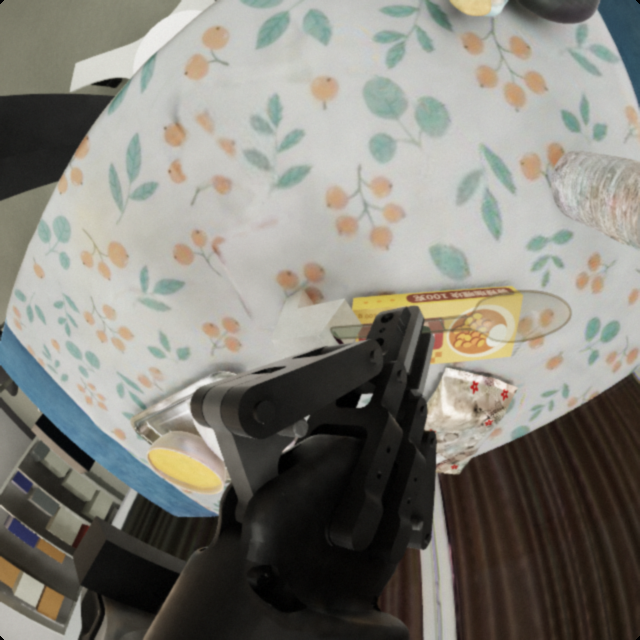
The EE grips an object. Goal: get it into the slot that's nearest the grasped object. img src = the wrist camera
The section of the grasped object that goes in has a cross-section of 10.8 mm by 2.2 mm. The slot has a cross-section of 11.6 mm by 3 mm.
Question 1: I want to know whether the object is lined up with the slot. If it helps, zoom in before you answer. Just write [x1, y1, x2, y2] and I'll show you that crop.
[290, 290, 390, 390]
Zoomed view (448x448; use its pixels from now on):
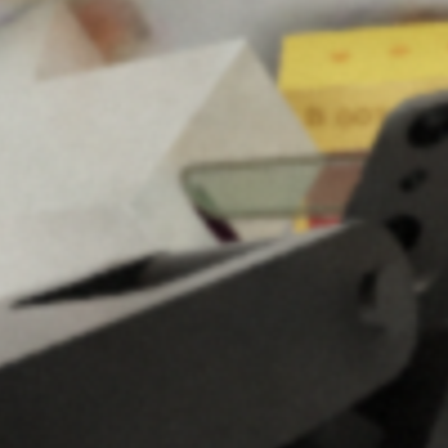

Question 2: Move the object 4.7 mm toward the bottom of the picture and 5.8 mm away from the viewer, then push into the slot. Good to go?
Not yet. Twist the object 2.6° clockwise, as seen from its rear end. Then make that move, and guide it straight in.

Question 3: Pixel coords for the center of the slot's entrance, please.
[219, 226]

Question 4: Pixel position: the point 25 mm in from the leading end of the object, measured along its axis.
[330, 182]

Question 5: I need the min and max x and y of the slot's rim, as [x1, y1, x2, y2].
[195, 193, 243, 258]

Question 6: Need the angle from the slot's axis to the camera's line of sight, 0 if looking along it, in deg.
46.1°

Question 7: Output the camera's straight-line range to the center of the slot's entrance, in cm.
19.3 cm

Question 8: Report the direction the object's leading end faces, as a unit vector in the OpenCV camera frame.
[-0.68, 0.09, 0.72]

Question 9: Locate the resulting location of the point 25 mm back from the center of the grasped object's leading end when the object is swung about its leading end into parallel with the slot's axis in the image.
[329, 179]

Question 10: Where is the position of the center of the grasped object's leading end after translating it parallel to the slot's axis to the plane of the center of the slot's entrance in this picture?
[186, 194]
